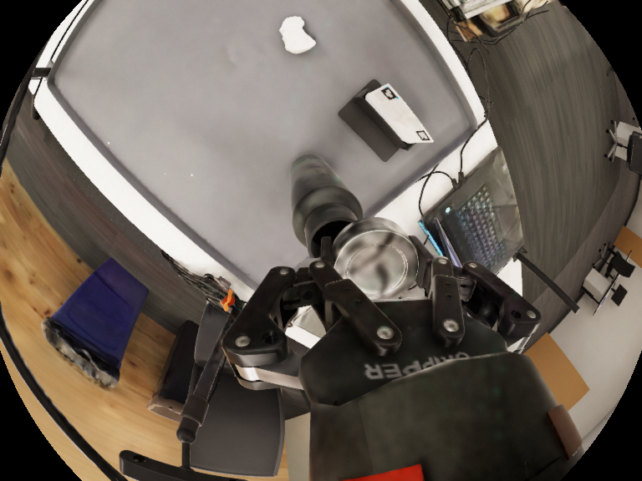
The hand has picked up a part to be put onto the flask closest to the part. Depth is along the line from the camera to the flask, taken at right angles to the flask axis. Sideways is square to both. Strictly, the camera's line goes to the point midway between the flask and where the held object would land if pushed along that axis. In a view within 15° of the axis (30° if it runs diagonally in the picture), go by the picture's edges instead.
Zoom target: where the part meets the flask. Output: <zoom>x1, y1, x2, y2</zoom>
<zoom>280, 130, 440, 290</zoom>
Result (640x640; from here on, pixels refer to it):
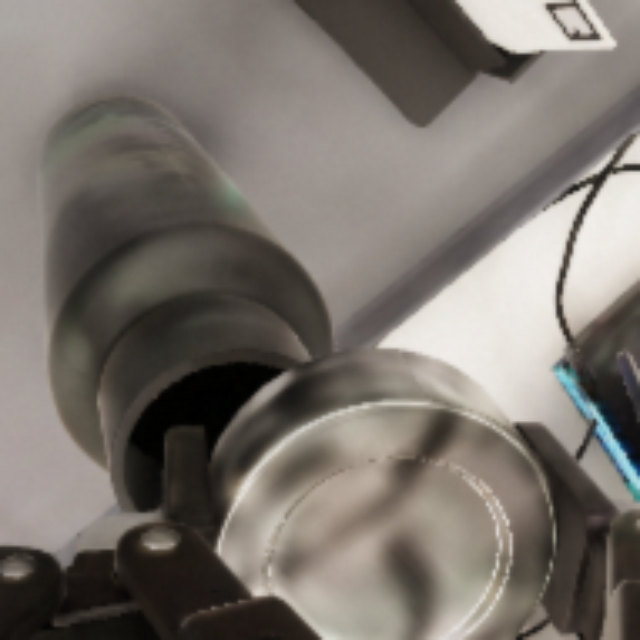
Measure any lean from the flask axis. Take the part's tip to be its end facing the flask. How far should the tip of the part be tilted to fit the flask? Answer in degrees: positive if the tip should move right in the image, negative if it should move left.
-6°
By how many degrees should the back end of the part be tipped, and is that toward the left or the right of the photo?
6°, toward the right.
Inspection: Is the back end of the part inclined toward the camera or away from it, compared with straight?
The back end is inclined 7° toward the camera.
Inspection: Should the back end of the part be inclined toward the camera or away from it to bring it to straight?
The back end should be inclined 7° away from the camera.
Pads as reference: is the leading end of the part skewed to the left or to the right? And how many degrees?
1° right
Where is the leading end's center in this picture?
(364, 500)
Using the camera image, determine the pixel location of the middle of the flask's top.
(232, 461)
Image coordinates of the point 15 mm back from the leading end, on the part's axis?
(380, 544)
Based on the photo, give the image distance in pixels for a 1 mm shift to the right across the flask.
5.0
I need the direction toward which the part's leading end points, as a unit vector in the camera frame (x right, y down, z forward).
[0.01, -0.43, 0.90]
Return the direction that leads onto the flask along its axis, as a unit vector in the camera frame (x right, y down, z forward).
[-0.14, -0.49, 0.86]
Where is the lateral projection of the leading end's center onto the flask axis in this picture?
(264, 544)
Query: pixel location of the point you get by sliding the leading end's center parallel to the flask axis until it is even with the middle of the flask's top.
(319, 422)
